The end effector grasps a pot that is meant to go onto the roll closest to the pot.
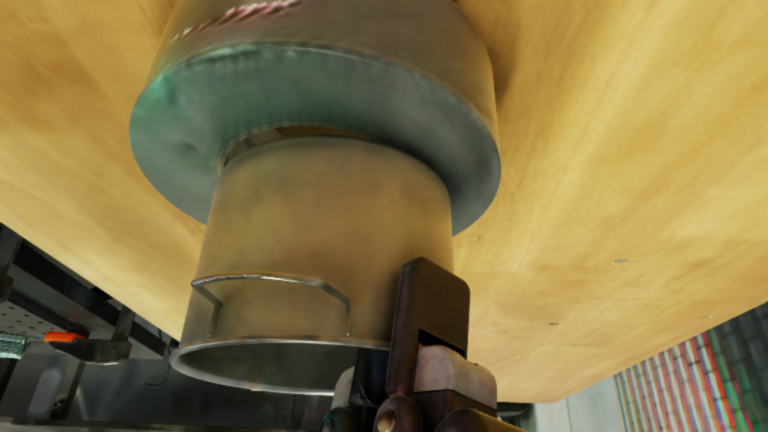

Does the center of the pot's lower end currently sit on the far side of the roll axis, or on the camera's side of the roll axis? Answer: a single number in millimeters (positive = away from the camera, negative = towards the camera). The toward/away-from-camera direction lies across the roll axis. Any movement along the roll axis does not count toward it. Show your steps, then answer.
Leading end at (335,199), roll at (320,187)
Gap along the axis ≈ 3.3 mm
Pushed straight on, it lands at (336,192)
Its miss has a component of 3.1 px away from the camera
Scale that way ≈ 1.31 px/mm
Offset = 3.1 / 1.31 = 2.4 mm
Answer: 2.4
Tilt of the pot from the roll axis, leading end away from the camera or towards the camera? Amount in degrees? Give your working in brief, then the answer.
Leading end at (335,199)
50 mm back along its center line: (326,322)
If it were straight, that would be at (322,321)
The difference has a component of 0.7 px away from the camera
At about 0.82 px/mm, that's 0.7 / 0.82 = 0.9 mm
Its tail end leans asin(0.9 / 50) = 1° that way, so its leading end points towards the camera
Answer: towards, 1 degree
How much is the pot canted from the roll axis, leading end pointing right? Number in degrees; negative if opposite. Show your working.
Leading end at (335,199)
50 mm back along its center line: (326,322)
If it were straight, that would be at (322,321)
The difference has a component of 4.2 px right
At about 2.86 px/mm, that's 4.2 / 2.86 = 1.5 mm
Its tail end leans asin(1.5 / 50) = 2° that way, so its leading end points left
Answer: -2
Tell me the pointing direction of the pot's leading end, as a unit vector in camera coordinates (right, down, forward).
[0.02, -0.88, 0.47]
